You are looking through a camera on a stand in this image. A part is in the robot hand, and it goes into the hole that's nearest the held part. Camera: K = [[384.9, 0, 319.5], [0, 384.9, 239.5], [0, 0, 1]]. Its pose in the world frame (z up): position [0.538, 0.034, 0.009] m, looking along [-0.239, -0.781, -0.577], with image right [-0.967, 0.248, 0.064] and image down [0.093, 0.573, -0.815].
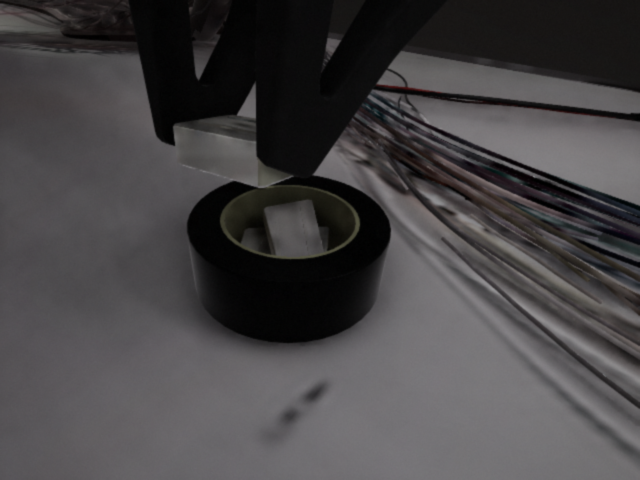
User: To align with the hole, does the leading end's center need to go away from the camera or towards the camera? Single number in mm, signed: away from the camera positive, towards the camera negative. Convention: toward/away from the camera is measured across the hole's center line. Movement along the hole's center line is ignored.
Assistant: +14
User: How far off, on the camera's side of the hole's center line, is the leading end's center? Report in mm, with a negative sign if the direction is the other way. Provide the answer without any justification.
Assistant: +14
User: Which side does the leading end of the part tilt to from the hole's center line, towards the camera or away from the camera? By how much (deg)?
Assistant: towards, 10°
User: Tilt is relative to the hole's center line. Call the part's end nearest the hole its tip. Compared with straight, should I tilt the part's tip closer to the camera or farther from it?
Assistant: Farther from the camera.
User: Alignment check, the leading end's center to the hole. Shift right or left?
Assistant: right
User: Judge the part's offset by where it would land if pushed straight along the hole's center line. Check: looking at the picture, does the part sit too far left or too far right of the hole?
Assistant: Too far left
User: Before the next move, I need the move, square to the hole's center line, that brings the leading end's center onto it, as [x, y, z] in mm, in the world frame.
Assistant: [-13.2, -12.4, 0.0]
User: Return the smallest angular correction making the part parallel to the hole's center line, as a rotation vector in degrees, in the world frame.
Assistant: [-10, 1, 0]
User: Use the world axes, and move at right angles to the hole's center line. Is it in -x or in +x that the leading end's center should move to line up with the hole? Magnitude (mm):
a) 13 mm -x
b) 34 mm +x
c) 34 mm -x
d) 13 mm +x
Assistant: a
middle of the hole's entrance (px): (291, 216)
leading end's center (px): (244, 165)
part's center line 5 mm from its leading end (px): (243, 142)
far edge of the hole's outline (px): (288, 185)
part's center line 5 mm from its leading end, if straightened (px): (243, 143)
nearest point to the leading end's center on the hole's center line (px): (292, 142)
